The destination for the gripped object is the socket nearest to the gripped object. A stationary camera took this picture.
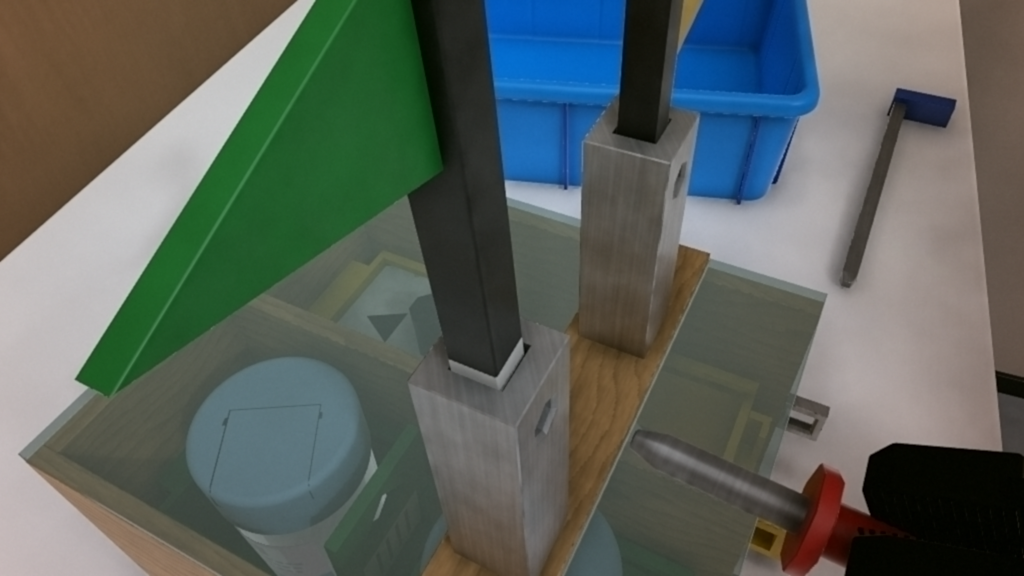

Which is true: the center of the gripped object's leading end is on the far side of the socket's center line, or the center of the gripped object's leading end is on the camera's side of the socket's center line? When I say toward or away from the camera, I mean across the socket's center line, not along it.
camera's side
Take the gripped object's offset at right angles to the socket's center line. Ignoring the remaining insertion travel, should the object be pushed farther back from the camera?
Yes.
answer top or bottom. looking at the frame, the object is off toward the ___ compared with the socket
top
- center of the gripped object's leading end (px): (632, 438)
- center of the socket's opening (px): (545, 419)
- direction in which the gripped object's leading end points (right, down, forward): [-0.89, -0.37, 0.28]
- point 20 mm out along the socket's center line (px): (656, 465)
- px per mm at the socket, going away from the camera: 1.4
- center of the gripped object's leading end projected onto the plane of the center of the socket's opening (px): (545, 402)
